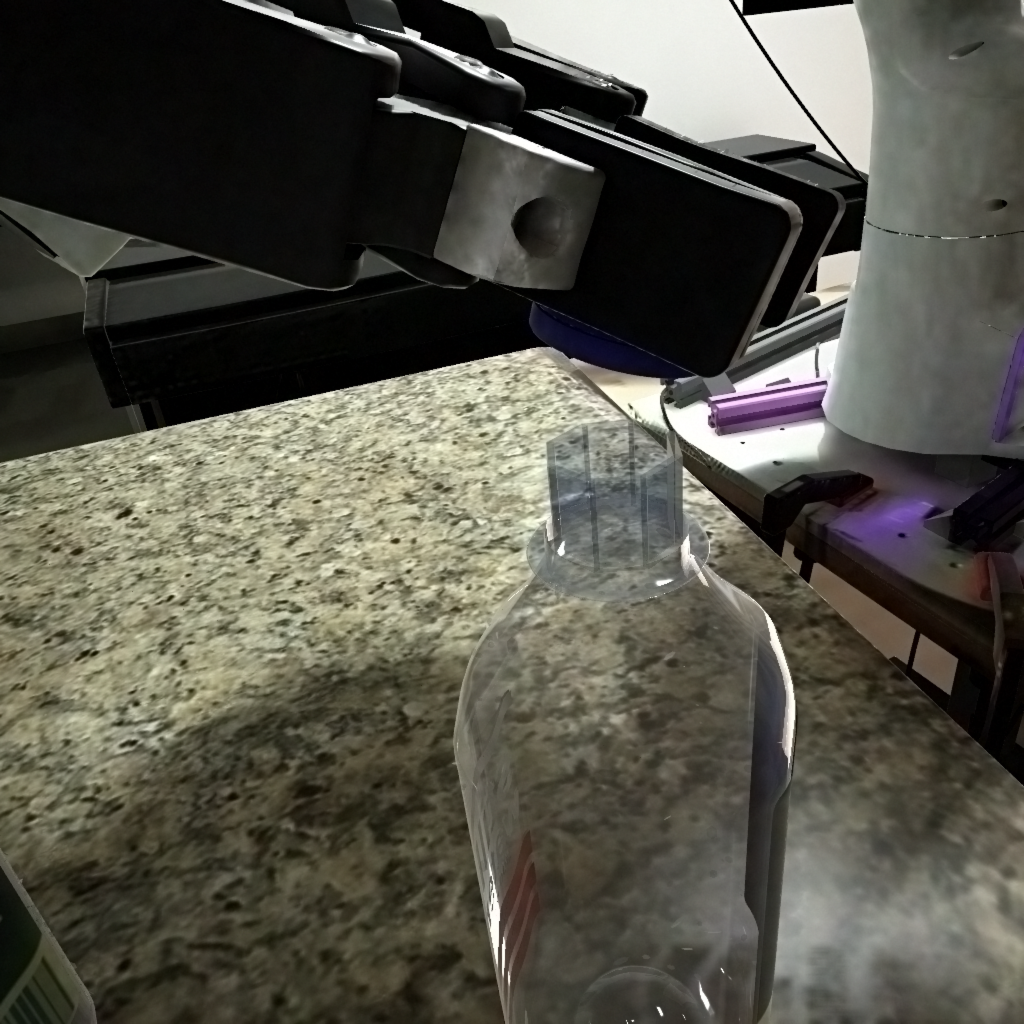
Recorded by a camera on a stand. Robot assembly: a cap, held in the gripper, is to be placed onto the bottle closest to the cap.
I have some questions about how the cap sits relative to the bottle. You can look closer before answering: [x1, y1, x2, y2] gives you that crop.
[440, 270, 740, 570]
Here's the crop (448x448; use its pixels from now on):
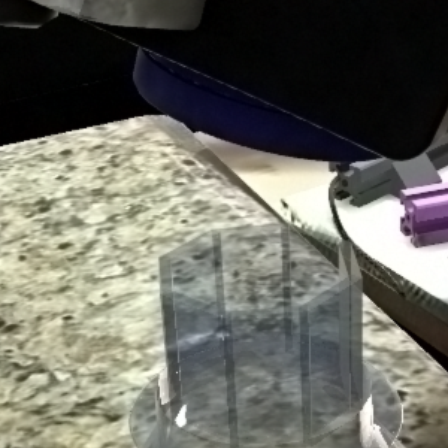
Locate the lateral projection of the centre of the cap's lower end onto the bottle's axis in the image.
(249, 105)
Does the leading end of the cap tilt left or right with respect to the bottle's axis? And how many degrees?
Left, 16.5 deg
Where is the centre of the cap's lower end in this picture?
(268, 106)
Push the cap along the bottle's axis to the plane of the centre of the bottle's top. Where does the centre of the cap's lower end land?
(275, 269)
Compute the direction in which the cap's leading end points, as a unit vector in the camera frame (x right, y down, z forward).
[-0.19, 0.85, 0.49]
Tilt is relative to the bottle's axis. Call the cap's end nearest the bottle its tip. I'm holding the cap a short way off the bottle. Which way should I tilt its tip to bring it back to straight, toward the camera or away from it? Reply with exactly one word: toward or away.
away
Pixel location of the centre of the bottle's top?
(257, 267)
